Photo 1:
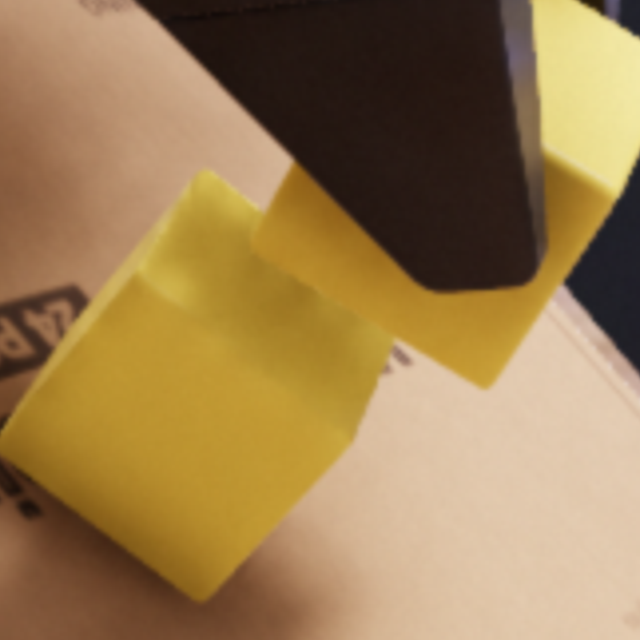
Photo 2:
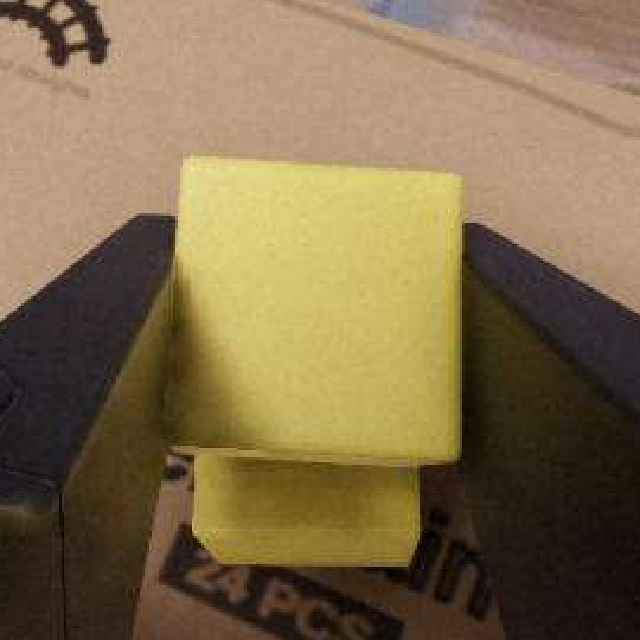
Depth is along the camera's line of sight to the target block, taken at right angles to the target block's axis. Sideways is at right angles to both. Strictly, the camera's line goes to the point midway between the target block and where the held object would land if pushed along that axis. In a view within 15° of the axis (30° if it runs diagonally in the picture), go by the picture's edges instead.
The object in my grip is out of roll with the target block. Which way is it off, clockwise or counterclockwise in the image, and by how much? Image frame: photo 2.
Clockwise, by 2°.
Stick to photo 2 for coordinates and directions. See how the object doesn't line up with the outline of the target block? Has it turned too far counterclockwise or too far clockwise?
clockwise
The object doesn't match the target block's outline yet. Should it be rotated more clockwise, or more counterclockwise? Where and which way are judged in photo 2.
It should be rotated more counterclockwise.
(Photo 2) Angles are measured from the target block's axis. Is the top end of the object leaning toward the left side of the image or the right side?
Right side
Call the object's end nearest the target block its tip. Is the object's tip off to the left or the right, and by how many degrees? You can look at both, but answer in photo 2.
The left, 8°
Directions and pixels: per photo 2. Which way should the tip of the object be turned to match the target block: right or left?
Right
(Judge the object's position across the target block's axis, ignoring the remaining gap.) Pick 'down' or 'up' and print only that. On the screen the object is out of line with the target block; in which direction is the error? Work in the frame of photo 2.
up
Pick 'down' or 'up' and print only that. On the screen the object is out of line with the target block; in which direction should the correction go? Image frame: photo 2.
down
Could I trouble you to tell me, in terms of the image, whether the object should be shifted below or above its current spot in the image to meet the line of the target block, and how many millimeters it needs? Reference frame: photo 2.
Below, 6.5 mm
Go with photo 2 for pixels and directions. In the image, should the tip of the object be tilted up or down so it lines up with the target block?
down
